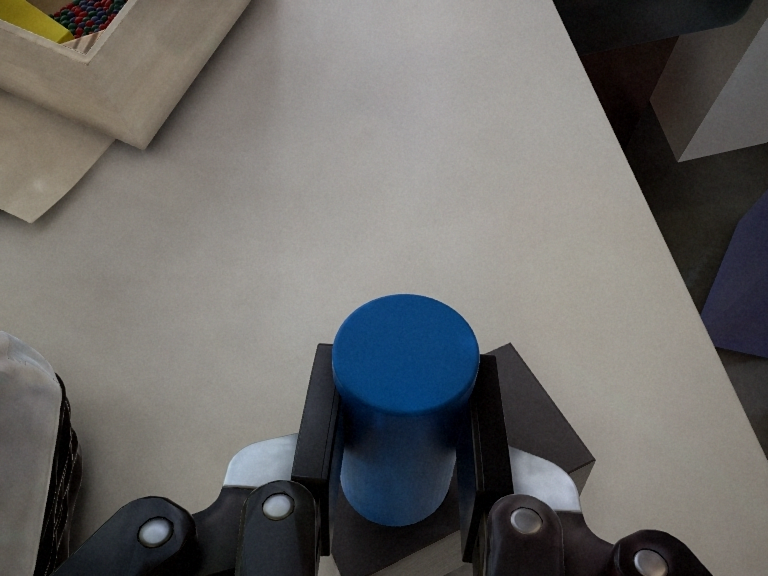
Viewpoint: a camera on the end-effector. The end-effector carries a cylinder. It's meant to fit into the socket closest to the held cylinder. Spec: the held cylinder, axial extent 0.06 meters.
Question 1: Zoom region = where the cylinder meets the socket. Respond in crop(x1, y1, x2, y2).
crop(190, 226, 540, 576)
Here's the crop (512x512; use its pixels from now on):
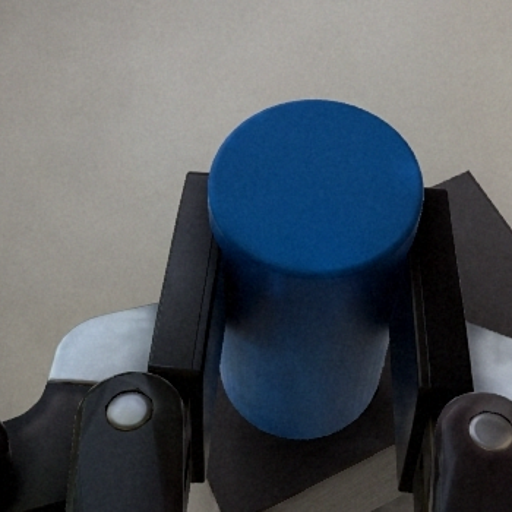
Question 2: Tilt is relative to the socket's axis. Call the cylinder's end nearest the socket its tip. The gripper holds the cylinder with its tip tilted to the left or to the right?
The tip is tilted to the left.
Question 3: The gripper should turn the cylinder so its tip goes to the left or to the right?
So the tip goes to the right.
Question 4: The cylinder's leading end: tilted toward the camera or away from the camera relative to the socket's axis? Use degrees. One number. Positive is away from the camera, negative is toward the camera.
0
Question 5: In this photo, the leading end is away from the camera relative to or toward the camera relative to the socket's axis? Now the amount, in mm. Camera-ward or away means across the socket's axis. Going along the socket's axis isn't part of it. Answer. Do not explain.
3.9 mm toward
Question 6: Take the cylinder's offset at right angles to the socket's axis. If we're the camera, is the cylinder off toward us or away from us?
toward us
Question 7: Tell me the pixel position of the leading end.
[300, 362]
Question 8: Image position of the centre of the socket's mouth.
[304, 361]
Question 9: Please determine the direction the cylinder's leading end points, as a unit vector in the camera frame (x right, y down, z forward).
[-0.02, 0.62, 0.78]
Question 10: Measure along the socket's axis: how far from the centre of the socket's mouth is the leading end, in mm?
9.0 mm
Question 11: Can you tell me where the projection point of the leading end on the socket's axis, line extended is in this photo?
[302, 341]
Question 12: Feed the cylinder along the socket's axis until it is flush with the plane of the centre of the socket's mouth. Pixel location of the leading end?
[302, 381]
